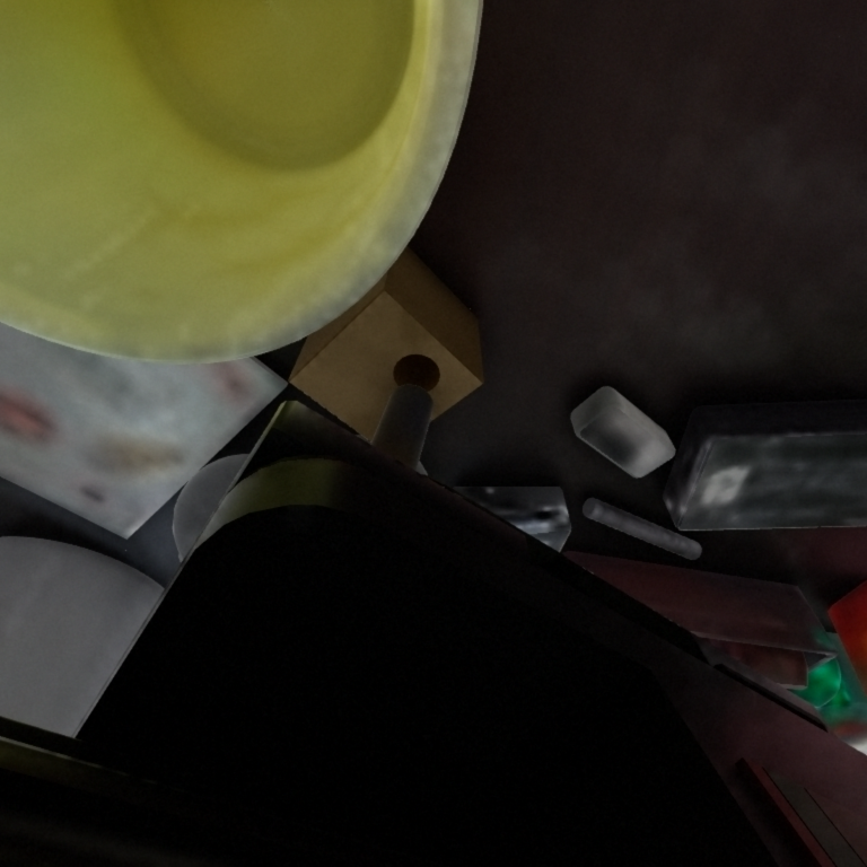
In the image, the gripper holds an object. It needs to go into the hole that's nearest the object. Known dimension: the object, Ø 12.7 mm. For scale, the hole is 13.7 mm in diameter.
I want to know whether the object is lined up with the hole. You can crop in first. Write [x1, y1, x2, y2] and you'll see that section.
[330, 300, 510, 480]
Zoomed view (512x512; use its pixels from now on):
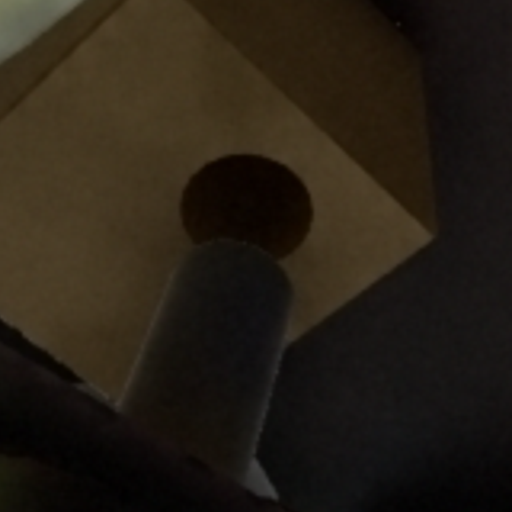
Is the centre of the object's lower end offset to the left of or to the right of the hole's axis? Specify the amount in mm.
1 mm left
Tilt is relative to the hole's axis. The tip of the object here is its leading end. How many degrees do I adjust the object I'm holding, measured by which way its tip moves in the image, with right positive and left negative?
-8°
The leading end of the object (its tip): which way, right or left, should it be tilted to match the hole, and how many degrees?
Left, 8°
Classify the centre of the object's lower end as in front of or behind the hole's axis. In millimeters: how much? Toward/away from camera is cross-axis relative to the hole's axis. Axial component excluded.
5 mm behind
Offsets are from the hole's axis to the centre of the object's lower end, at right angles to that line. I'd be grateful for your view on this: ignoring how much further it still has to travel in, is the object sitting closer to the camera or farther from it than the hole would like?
farther
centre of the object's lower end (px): (233, 290)
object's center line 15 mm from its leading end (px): (202, 382)
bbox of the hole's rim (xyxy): [180, 154, 312, 265]
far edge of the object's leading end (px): (229, 341)
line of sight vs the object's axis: 36°
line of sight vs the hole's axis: 34°
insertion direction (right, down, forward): [0.02, -0.65, 0.76]
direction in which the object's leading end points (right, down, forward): [0.16, -0.61, 0.77]
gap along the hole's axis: 8 mm
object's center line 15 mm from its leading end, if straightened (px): (224, 388)
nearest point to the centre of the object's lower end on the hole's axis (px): (242, 254)
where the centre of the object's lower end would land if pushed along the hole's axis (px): (237, 247)
